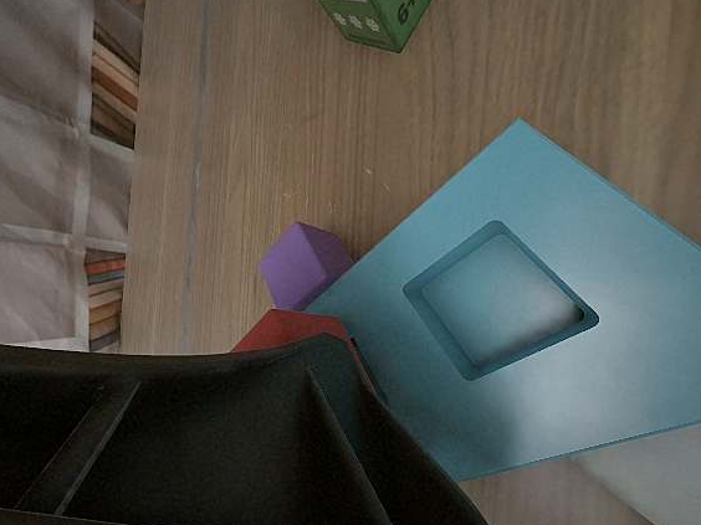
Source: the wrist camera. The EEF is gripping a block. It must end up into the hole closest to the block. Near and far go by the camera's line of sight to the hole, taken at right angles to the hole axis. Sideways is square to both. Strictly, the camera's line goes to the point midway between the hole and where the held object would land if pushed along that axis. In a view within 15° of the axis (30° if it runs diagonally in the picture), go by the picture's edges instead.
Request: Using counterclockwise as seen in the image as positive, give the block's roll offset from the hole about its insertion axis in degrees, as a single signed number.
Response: 2
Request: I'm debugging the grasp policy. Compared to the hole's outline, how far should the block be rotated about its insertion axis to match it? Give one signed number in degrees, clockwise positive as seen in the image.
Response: 2°
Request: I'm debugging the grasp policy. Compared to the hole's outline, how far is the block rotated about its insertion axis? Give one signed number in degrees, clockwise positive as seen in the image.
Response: -2°
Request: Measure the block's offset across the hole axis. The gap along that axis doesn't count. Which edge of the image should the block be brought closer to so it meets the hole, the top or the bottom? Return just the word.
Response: bottom
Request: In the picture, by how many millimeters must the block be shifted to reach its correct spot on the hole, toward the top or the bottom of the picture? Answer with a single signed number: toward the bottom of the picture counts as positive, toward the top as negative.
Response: +6.6 mm
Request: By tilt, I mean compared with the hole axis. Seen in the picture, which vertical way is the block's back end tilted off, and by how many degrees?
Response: Up, 8°
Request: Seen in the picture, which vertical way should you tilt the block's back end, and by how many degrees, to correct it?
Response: Down, 8°
